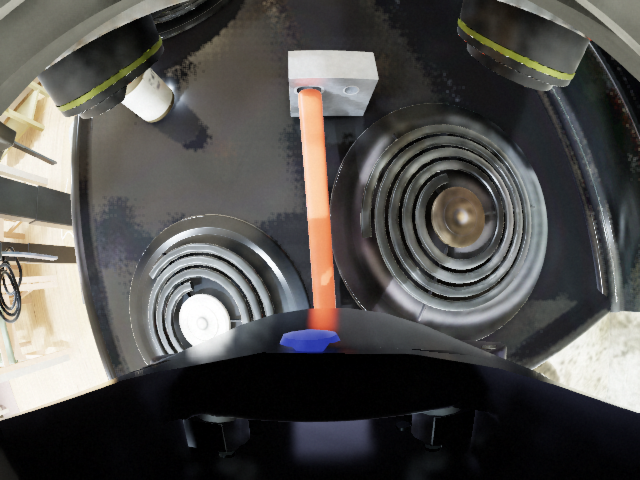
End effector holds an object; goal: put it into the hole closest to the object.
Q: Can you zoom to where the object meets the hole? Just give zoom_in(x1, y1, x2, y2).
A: zoom_in(260, 70, 360, 170)
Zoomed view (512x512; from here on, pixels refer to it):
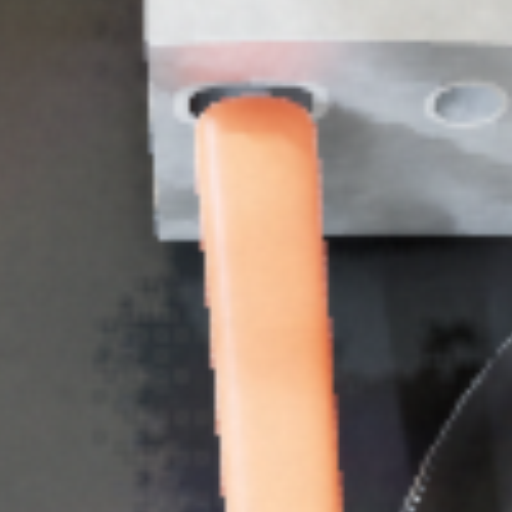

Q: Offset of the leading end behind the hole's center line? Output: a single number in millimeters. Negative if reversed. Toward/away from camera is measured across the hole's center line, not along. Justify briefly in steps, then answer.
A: Leading end at [252, 104], hole at [251, 104]
Gap along the axis ≈ 1.5 mm
Pushed straight in, it lands at [252, 96]
Its miss has a component of 8.0 px toward the viewer
Scale that way ≈ 3.92 px/mm
Offset = 8.0 / 3.92 = 2.0 mm
Answer: -2.0

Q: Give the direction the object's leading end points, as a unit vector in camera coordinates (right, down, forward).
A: [-0.07, -0.99, 0.09]

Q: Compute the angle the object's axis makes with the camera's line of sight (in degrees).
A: 54°
